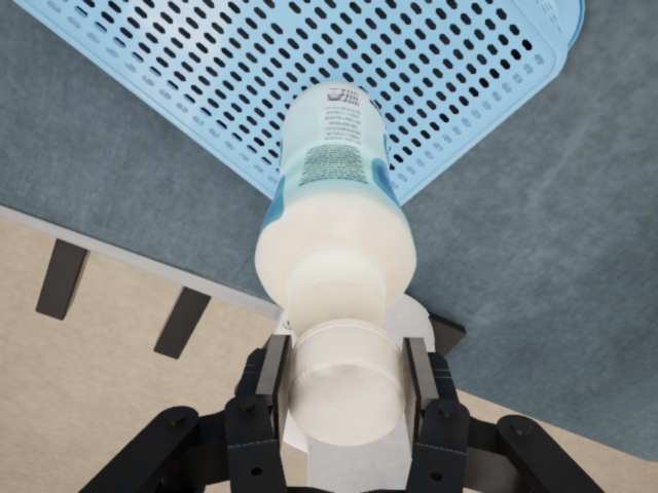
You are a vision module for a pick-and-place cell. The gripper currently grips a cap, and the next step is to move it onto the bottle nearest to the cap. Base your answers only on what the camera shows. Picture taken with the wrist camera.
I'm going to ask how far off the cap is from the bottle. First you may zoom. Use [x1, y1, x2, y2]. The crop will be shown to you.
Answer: [210, 243, 460, 493]
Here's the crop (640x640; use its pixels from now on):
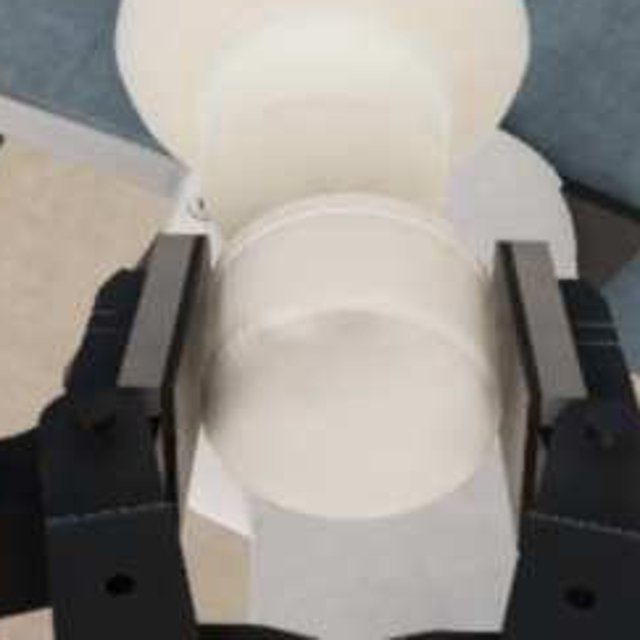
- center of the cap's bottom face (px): [349, 306]
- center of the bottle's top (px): [324, 190]
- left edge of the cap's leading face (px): [205, 307]
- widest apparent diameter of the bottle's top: 249 px
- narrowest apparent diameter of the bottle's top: 183 px
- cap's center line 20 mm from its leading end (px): [350, 415]
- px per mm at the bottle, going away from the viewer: 5.3
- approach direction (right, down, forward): [0.00, -0.59, 0.81]
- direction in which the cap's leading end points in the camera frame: [0.02, -0.51, 0.86]
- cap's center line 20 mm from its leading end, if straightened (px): [353, 425]
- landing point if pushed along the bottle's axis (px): [348, 256]
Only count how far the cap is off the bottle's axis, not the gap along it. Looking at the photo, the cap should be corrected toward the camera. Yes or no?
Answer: Yes
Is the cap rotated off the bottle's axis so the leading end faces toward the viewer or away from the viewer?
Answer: away
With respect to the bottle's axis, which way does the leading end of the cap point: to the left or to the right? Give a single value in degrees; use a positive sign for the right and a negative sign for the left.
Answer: 1
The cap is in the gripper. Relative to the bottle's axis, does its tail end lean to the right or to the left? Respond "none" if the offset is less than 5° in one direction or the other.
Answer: none
